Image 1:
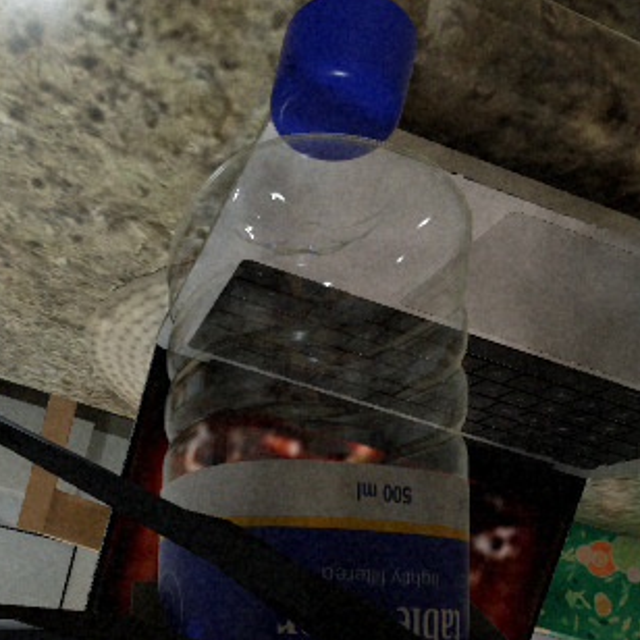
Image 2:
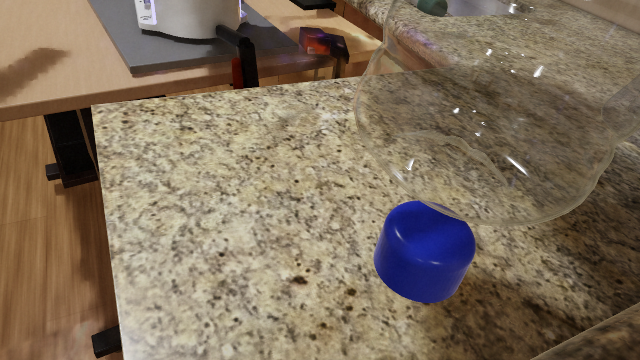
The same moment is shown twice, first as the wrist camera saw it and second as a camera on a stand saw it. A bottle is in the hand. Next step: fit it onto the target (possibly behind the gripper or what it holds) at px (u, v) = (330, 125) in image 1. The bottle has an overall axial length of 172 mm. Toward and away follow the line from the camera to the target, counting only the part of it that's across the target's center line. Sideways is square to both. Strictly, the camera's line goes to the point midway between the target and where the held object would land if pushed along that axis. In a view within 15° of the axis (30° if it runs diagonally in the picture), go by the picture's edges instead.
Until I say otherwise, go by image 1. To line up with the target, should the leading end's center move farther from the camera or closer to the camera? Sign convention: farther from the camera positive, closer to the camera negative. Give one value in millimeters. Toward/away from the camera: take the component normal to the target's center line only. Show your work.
Image 1: leading end at [310, 204], target at [330, 125]
Image 2: leading end at [446, 169], target at [433, 226]
Let g be the gap along the axis, d the offset away from image 1's camera, and s the offset to the right in image 1
s ≈ -0.2 mm
In image 1 it looks 15.6 mm out along the axis: 0.78 g + 0.62 d = 15.6
In image 2 it looks -2.9 mm across the axis (right is positive): 0.94 d + 0.34 s = -2.9
Solving: g = 22.4 mm, d = -3.0 mm
So: 3.0
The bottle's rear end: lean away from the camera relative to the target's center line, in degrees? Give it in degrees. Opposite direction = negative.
2
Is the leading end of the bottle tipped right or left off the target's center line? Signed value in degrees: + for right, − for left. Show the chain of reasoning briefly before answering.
Leading end at [310, 204]
50 mm back along its center line: [305, 420]
If it were straight, that would be at [260, 412]
The difference has a component of 46.3 px right
At about 4.55 px/mm, that's 46.3 / 4.55 = 10.2 mm
Its rear end leans asin(10.2 / 50) = 12° that way, so its leading end points left
So: -12
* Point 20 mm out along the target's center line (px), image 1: [311, 204]
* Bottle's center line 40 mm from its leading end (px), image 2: [522, 36]
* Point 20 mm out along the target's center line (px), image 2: [453, 180]
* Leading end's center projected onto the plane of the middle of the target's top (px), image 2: [425, 221]
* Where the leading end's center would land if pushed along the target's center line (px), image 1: [331, 116]
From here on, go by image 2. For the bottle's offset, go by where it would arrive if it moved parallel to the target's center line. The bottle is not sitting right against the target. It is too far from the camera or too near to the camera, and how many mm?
Too far from the camera, by 0.8 mm.
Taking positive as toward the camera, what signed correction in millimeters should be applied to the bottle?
+0.8 mm
